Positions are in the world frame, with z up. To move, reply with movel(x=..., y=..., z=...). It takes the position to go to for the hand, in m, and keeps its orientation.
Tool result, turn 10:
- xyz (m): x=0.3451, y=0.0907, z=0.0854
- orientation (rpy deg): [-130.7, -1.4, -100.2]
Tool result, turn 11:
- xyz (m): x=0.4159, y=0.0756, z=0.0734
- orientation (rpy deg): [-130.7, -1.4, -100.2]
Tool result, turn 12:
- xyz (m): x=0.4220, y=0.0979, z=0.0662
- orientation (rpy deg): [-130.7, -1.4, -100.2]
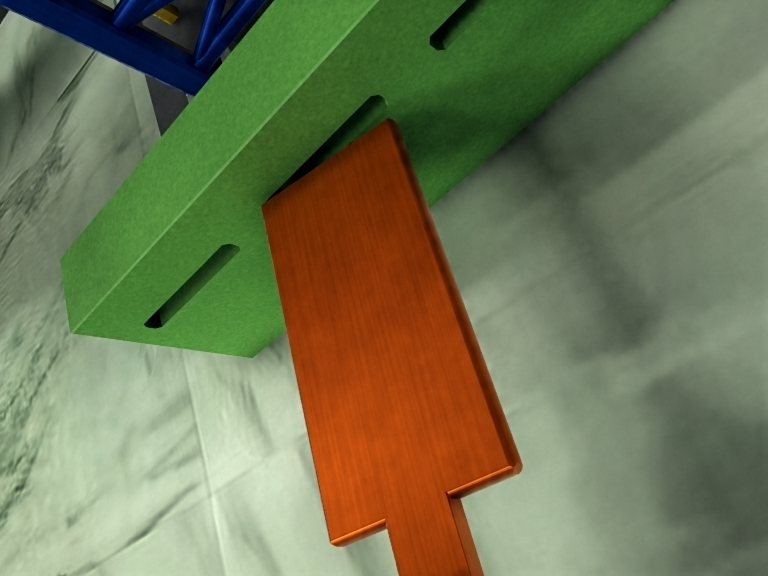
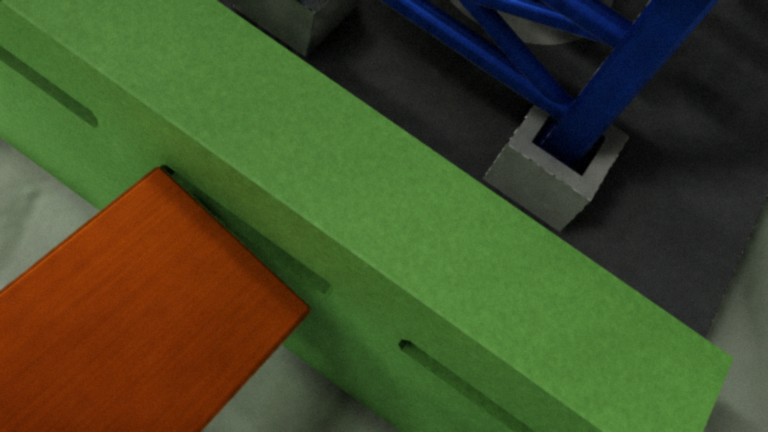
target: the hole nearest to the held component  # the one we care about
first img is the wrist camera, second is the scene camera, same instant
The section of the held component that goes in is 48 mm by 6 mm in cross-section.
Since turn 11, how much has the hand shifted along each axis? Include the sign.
x=0.0061, y=0.0223, z=-0.0072
